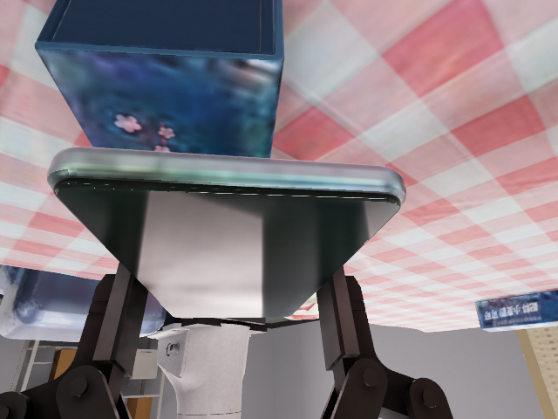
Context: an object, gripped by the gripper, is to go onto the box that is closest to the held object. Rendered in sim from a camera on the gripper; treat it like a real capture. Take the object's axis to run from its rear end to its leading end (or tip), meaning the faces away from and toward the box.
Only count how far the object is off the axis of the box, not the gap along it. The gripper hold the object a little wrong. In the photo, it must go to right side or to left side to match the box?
Left side

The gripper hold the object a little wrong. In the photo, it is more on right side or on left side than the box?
Right side

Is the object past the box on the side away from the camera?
Yes
